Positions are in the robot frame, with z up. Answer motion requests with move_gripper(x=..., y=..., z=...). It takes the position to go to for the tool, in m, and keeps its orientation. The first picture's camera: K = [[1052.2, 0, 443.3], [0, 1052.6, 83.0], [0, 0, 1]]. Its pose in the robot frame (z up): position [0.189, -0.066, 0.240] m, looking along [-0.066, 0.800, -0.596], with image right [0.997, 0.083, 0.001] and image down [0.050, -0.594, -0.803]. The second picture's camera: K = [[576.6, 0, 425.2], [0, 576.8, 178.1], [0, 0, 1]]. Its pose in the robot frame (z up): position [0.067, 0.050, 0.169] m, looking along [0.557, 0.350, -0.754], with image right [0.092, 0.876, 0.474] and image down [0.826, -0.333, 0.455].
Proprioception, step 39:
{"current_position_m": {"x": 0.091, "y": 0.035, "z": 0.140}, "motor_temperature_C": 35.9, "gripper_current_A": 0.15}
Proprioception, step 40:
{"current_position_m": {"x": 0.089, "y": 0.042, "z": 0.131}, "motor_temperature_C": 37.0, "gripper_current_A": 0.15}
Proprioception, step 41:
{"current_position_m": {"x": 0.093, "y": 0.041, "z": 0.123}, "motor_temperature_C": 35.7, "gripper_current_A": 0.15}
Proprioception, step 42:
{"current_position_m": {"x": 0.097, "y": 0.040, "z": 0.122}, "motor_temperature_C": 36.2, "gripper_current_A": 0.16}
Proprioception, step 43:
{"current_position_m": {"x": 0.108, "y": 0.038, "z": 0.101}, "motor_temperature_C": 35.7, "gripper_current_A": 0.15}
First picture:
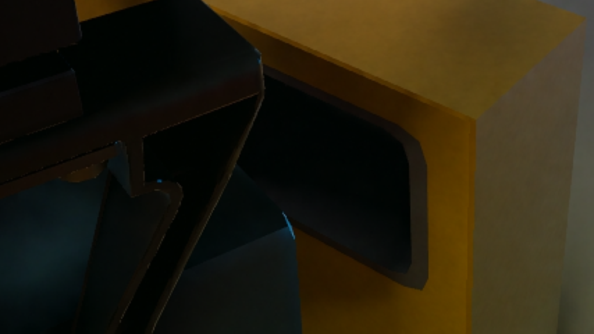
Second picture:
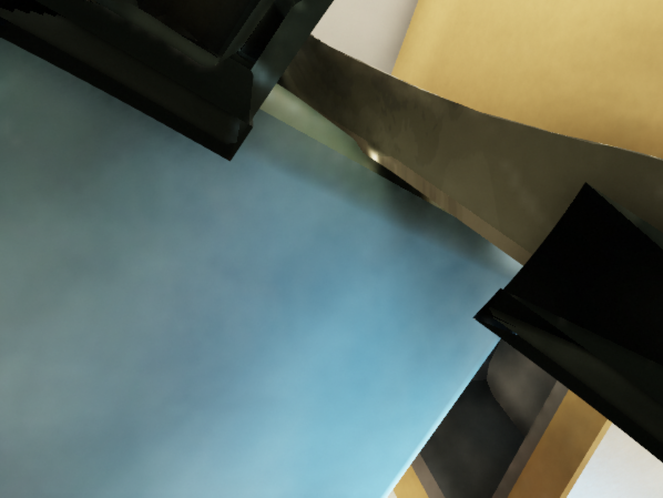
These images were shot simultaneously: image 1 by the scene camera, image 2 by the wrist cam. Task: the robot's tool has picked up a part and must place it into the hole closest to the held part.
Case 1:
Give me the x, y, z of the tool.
{"x": 0.108, "y": 0.038, "z": 0.101}
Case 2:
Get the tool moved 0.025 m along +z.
move_gripper(x=0.108, y=0.038, z=0.126)
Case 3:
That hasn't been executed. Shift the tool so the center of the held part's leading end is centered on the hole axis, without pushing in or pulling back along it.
move_gripper(x=0.106, y=0.039, z=0.100)
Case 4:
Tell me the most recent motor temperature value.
35.7 C
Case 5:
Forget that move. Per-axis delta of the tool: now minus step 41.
{"x": 0.015, "y": -0.003, "z": -0.022}
